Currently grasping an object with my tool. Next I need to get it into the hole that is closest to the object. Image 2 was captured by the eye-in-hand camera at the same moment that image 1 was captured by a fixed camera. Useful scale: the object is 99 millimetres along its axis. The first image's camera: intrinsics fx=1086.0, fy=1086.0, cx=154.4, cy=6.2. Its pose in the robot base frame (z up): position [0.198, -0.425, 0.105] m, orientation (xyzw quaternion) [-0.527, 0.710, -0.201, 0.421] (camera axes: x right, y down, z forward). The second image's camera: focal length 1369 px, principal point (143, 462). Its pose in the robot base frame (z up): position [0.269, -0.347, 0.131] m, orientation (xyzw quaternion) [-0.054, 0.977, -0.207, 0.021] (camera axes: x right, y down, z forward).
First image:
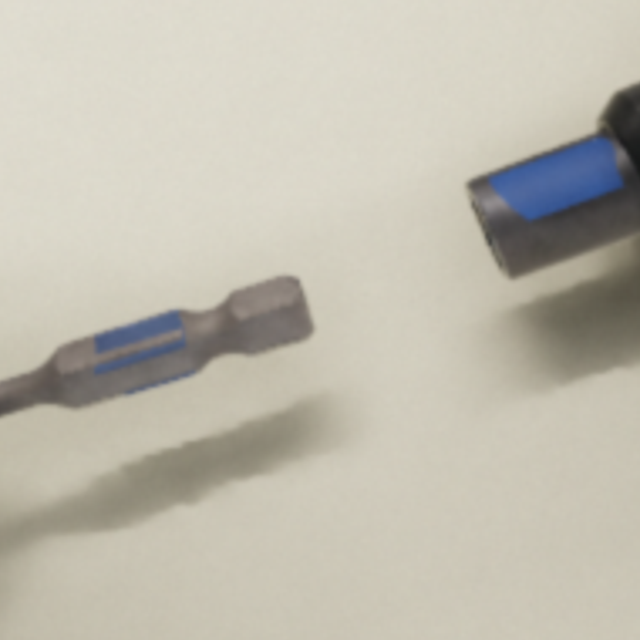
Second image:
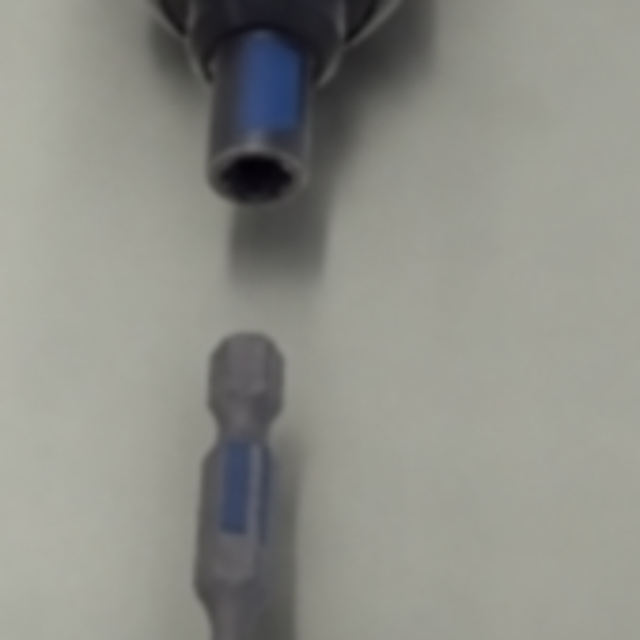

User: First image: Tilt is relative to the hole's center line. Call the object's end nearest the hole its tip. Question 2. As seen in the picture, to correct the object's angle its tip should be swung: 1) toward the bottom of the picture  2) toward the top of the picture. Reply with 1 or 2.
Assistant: 2

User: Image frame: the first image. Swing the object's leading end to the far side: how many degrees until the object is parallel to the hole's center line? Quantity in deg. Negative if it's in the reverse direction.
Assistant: -3.7
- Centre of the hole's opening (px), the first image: (485, 231)
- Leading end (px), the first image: (306, 304)
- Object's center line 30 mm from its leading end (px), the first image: (28, 390)
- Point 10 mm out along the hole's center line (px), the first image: (389, 267)
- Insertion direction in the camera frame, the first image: [0.92, -0.38, -0.13]
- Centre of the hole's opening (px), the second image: (256, 179)
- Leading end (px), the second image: (248, 347)
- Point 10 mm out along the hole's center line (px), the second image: (250, 263)
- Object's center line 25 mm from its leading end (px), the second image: (233, 586)
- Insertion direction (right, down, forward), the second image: [0.09, -0.91, 0.41]
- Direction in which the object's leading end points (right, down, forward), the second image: [0.09, -0.87, 0.48]
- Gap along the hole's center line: 19.1 mm
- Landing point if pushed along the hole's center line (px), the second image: (258, 183)
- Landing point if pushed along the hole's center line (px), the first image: (488, 237)

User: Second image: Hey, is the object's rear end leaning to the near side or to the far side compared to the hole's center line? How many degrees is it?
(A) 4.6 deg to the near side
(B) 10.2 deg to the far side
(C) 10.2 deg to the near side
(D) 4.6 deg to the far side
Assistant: A

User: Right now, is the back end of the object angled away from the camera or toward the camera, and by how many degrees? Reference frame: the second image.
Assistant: Toward the camera, 4.6 degrees
